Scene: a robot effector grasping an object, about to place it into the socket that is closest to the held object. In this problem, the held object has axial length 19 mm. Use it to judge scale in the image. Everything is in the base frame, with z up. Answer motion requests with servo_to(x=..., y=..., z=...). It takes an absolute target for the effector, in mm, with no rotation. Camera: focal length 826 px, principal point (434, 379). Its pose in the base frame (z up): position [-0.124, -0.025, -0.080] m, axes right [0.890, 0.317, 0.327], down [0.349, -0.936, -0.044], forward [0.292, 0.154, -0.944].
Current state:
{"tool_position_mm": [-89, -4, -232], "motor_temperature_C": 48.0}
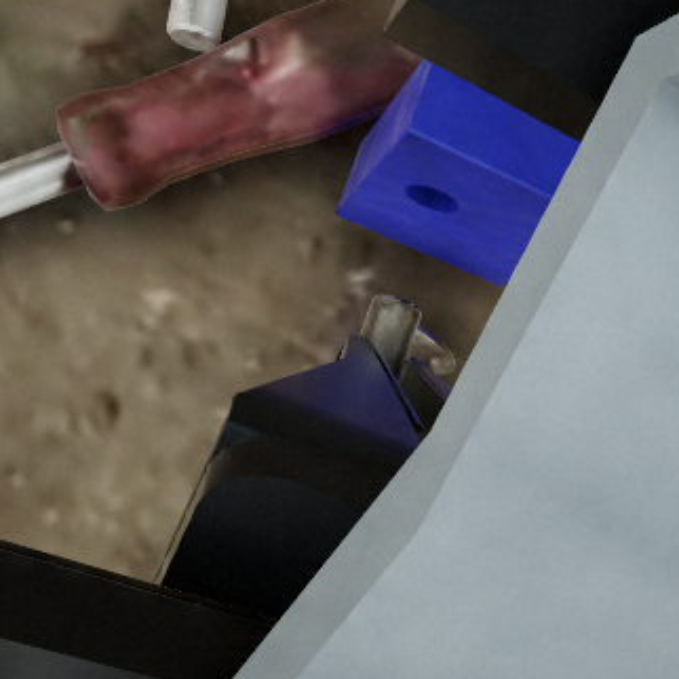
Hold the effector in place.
servo_to(x=-89, y=-4, z=-232)

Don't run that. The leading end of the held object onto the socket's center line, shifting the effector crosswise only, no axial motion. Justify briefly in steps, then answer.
Now at [-89, -4, -232]
Move by [1, 0, -7]
x: -89 + 1 = -88
y: -4 + 0 = -4
z: -232 - 7 = -239
=> servo_to(x=-88, y=-4, z=-239)

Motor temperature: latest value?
48.0 C
